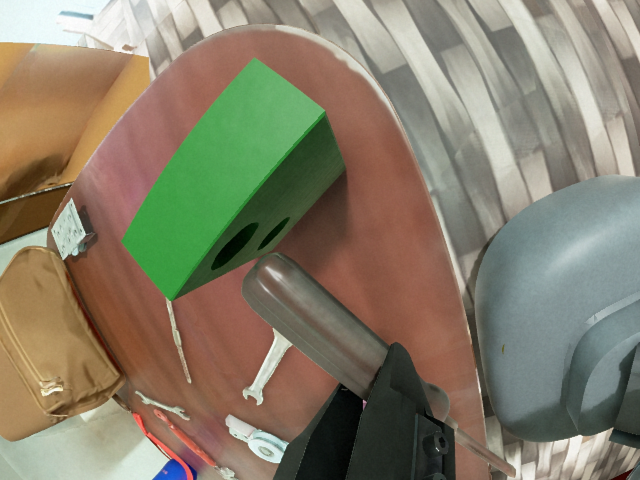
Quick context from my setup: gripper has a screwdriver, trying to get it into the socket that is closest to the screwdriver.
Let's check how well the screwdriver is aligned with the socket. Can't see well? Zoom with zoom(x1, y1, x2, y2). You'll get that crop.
zoom(140, 200, 420, 480)
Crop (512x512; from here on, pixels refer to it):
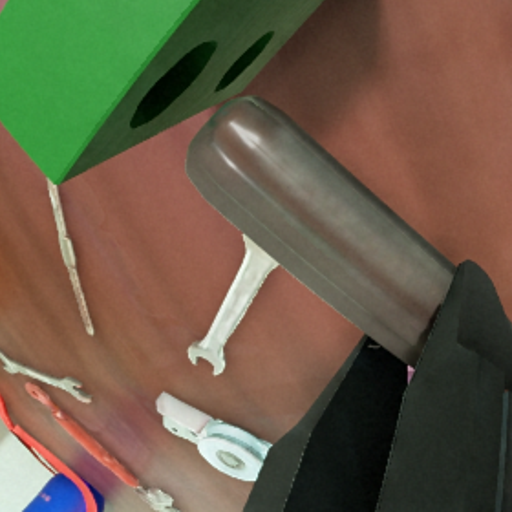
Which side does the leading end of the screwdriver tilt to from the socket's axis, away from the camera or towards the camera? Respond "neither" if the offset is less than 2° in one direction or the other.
neither
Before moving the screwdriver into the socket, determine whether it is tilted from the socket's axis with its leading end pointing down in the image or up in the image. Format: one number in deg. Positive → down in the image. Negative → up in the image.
1
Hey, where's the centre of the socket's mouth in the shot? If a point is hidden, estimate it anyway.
(174, 84)
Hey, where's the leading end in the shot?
(209, 123)
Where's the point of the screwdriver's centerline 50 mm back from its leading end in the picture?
(419, 306)
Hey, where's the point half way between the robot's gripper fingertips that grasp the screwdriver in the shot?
(436, 293)
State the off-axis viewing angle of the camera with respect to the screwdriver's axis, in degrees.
83°
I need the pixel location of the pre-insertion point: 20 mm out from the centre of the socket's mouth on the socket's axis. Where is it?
(255, 164)
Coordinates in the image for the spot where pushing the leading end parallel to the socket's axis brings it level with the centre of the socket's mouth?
(172, 85)
